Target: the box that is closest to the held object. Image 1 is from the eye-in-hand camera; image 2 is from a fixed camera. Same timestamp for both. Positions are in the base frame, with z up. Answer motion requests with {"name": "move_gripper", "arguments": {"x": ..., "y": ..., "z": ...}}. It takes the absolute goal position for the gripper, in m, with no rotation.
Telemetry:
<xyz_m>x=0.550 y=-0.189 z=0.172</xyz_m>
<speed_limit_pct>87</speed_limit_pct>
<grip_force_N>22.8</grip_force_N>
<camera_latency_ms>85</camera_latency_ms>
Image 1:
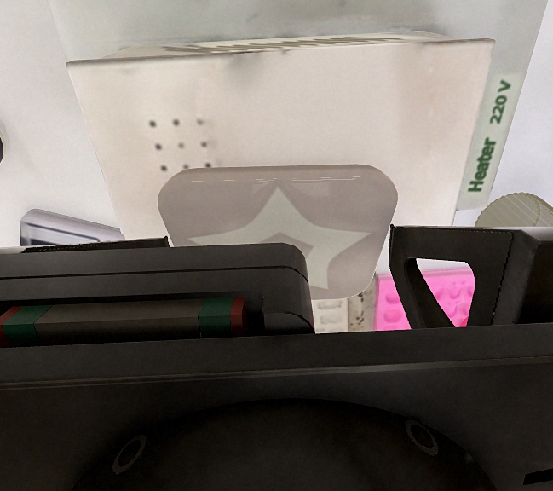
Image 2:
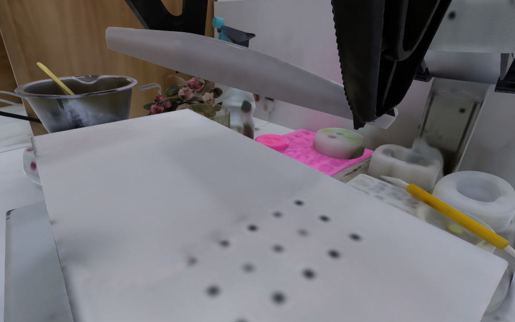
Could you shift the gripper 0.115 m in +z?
{"name": "move_gripper", "arguments": {"x": 0.550, "y": -0.189, "z": 0.287}}
